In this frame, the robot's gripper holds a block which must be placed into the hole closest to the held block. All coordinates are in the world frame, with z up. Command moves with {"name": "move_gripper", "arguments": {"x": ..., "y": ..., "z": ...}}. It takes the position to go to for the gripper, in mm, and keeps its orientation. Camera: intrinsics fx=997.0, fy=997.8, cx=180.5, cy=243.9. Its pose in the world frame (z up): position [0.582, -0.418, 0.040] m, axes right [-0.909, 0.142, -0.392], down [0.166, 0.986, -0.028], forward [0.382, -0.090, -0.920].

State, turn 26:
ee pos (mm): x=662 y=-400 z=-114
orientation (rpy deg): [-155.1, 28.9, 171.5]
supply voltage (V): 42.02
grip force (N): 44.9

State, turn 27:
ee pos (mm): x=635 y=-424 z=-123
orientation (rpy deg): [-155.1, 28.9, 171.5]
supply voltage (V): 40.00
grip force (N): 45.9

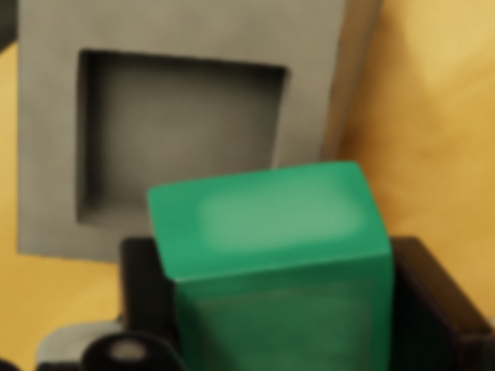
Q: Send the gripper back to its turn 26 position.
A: {"name": "move_gripper", "arguments": {"x": 662, "y": -400, "z": -114}}
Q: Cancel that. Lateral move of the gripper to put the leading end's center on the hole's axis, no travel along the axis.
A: {"name": "move_gripper", "arguments": {"x": 646, "y": -434, "z": -114}}
